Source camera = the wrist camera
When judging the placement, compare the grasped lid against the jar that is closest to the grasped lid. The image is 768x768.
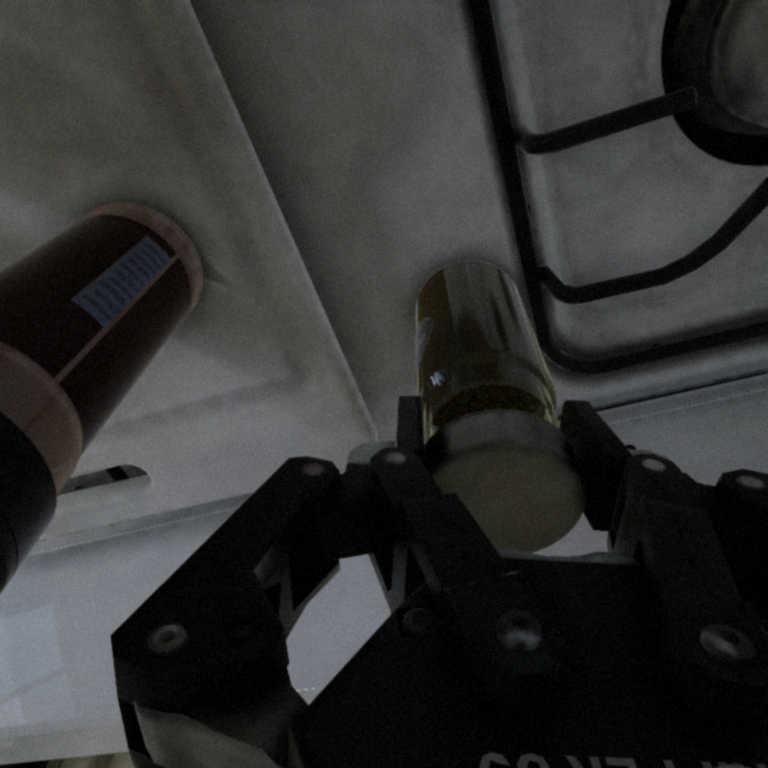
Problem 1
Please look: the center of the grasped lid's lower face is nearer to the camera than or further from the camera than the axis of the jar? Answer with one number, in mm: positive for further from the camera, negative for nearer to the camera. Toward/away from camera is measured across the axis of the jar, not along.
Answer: 5

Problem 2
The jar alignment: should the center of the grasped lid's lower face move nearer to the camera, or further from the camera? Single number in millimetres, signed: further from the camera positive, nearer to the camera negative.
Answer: -5

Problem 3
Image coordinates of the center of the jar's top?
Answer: (490, 434)

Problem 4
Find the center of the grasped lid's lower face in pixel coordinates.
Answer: (495, 471)

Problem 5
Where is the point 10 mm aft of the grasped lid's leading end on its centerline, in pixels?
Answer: (499, 496)

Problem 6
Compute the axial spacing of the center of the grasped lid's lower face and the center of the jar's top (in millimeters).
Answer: 11 mm

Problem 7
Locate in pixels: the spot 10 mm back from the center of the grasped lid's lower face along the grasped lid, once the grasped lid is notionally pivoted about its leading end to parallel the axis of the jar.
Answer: (499, 496)

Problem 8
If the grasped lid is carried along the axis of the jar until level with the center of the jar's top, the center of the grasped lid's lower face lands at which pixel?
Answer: (490, 445)
